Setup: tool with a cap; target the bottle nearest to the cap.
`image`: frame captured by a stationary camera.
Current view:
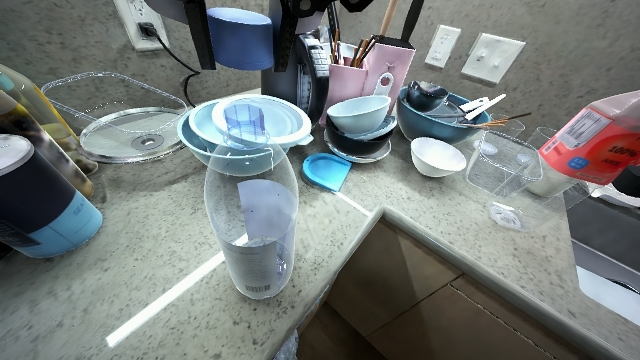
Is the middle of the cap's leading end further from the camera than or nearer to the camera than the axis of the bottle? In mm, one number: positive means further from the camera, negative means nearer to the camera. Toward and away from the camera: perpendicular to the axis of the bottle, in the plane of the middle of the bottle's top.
-2.8

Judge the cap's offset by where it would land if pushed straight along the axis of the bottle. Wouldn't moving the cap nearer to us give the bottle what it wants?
No

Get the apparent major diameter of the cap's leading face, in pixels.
61 px

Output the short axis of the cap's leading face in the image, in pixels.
20 px

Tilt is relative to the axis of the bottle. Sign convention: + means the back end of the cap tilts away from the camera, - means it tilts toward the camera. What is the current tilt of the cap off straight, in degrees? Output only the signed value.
-3

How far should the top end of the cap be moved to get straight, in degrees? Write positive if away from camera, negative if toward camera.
+3°

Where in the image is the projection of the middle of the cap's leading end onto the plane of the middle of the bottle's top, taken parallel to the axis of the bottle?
(250, 114)

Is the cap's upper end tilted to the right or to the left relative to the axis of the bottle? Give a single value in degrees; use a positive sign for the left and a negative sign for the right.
-1

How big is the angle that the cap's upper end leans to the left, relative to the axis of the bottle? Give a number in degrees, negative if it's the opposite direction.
-1

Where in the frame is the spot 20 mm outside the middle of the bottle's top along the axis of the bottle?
(239, 79)

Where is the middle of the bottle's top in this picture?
(244, 112)

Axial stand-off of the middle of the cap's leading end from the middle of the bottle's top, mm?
31.2 mm

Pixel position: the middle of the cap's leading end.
(244, 59)

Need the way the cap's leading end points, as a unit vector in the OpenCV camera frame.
[-0.17, 0.68, 0.71]

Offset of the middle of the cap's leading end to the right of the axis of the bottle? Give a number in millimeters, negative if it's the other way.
3.5

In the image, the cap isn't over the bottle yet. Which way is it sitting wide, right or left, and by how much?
Right, 3.5 mm
